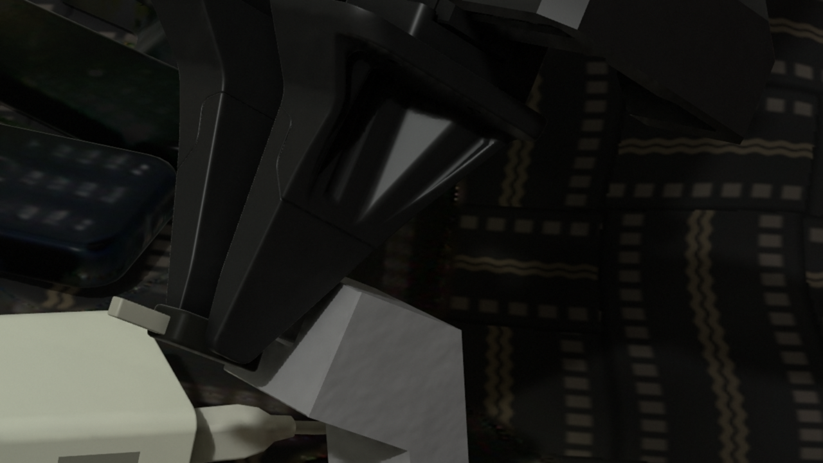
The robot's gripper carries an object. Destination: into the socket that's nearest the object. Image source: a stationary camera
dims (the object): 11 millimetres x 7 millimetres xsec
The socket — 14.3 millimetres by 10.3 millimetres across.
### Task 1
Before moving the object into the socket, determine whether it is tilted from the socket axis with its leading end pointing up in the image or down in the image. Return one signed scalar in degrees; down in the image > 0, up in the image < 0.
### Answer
1

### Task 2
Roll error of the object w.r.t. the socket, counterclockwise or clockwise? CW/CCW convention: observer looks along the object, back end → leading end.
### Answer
Counterclockwise

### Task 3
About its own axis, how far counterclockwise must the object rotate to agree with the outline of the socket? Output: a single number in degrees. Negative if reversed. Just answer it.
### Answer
-8

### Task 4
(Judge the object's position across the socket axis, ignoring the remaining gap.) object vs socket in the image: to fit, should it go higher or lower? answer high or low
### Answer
high

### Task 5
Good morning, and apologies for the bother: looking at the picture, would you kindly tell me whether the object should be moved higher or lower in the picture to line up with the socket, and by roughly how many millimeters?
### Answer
Higher, by 10 mm
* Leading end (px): [249, 354]
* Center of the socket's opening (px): [282, 315]
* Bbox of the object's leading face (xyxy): [227, 334, 270, 374]
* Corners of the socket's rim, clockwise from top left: [272, 283], [311, 303], [291, 348], [253, 328]
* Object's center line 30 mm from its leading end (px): [141, 313]
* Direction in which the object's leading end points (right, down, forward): [0.69, 0.30, 0.66]
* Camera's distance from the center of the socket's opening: 60.9 cm
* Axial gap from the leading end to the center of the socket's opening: 6 mm
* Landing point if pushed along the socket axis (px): [270, 361]
